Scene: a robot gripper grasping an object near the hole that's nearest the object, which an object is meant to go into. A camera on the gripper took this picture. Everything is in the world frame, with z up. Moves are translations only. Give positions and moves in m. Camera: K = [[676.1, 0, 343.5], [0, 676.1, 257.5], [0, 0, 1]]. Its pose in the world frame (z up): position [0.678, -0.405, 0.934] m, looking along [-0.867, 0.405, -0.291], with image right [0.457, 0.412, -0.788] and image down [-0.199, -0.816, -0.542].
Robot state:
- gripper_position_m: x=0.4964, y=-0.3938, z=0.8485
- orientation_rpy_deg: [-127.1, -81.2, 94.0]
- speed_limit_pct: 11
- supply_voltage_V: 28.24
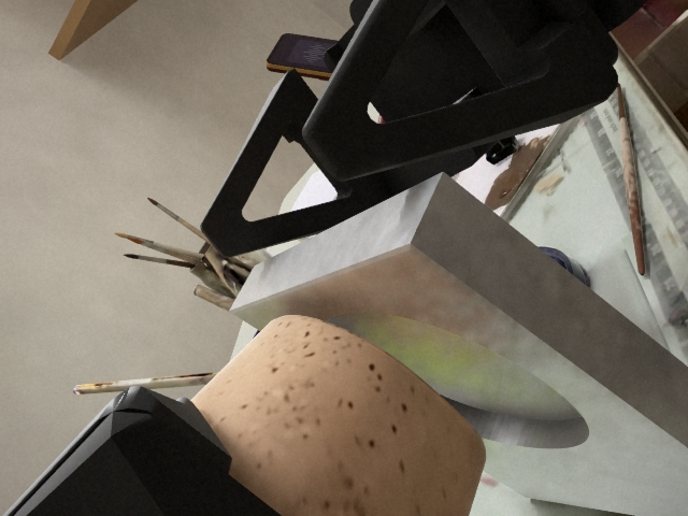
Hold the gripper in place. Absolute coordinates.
x=0.4964, y=-0.3938, z=0.8485
